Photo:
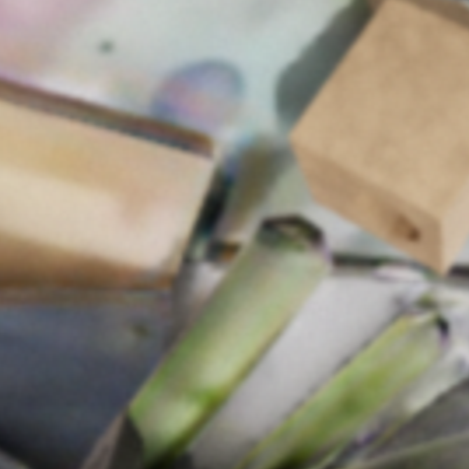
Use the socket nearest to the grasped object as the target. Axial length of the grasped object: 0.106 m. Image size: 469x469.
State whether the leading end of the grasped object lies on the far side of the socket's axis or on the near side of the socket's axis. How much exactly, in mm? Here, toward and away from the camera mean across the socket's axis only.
Unclear from this view: probably between 15.0 mm to the near side and 4.0 mm to the near side. A closer look or another angle would help.

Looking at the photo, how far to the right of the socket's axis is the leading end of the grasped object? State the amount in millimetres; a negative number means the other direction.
-11.0

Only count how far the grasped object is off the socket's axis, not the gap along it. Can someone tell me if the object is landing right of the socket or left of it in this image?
It's landing left of it.

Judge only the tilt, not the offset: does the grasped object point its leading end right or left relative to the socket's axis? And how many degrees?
Right, 1°

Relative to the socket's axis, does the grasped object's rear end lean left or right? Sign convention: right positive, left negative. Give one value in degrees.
-1

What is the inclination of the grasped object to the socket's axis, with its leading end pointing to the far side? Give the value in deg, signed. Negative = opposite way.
-15

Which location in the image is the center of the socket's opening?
(385,216)

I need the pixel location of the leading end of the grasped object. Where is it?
(312,222)

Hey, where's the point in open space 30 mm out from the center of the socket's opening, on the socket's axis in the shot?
(300,341)

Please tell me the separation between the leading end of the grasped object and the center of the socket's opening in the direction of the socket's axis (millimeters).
11.8 mm

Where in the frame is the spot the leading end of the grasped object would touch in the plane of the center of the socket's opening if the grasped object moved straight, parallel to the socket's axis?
(346,172)

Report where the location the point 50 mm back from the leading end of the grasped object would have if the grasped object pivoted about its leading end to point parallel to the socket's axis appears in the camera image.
(152,445)
